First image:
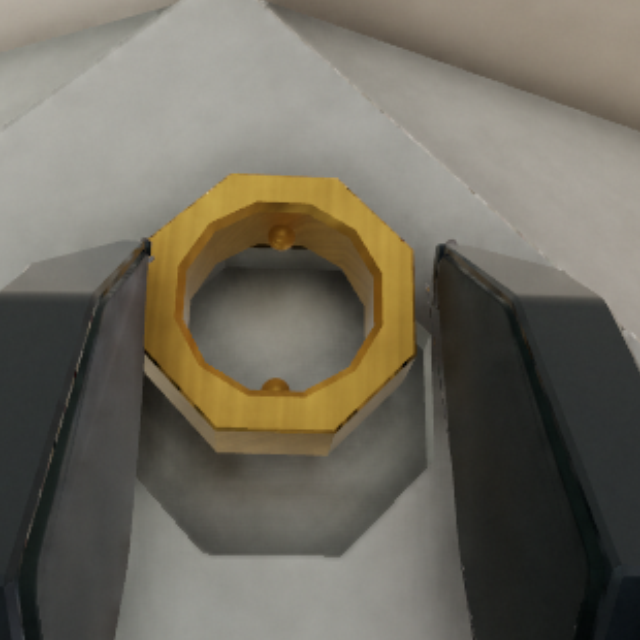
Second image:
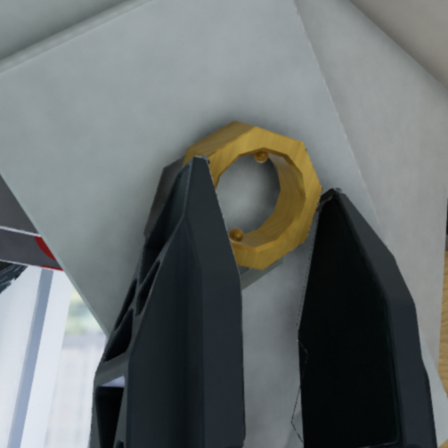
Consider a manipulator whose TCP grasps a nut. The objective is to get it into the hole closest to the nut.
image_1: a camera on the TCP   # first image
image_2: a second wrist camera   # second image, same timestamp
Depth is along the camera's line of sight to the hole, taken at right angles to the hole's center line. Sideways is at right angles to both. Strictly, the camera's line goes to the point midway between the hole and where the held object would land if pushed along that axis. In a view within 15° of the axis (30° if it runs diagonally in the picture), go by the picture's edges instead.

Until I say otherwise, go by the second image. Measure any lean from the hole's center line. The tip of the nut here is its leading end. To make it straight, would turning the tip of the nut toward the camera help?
No
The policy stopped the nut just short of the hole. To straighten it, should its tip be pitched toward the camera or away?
Its tip should be pitched away from the camera.
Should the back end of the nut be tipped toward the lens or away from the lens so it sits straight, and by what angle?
Toward the lens, 2°
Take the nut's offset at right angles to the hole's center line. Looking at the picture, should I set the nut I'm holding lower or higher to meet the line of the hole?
lower
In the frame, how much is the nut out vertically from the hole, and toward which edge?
6.2 mm, toward the top edge
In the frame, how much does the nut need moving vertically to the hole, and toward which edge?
6.2 mm, toward the bottom edge
